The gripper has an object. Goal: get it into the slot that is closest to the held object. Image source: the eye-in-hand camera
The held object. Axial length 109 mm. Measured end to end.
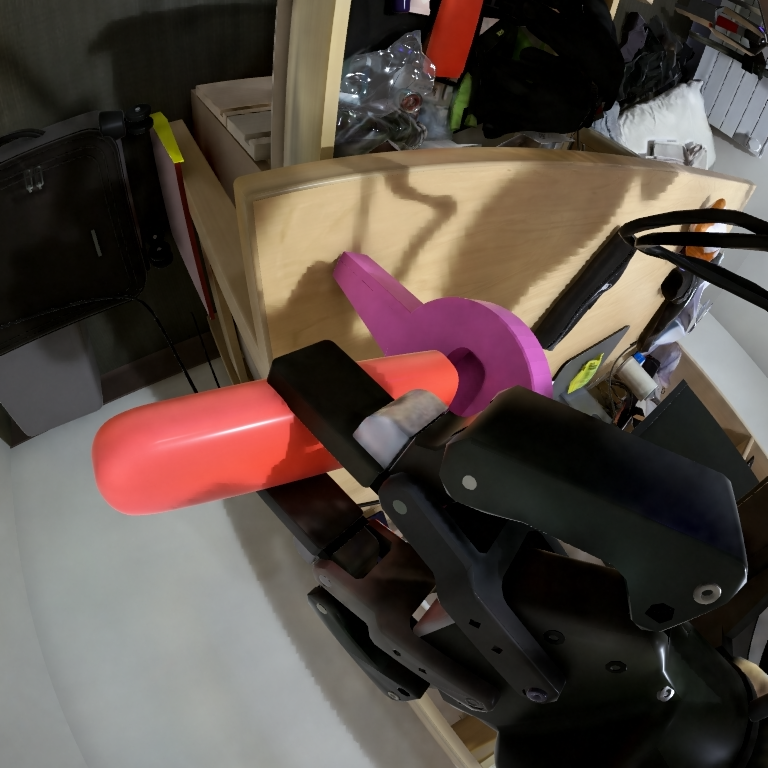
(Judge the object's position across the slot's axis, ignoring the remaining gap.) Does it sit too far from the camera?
No.

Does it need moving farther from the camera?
Yes.

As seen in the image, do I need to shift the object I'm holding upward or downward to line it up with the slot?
upward

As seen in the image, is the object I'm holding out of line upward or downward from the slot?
downward

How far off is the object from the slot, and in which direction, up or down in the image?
0.7 mm down

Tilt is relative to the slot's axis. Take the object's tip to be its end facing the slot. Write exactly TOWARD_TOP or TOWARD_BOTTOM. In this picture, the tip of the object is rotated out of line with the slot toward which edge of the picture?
TOWARD_TOP

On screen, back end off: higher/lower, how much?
Lower, 2.7°

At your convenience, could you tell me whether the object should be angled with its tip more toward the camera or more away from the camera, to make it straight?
Away
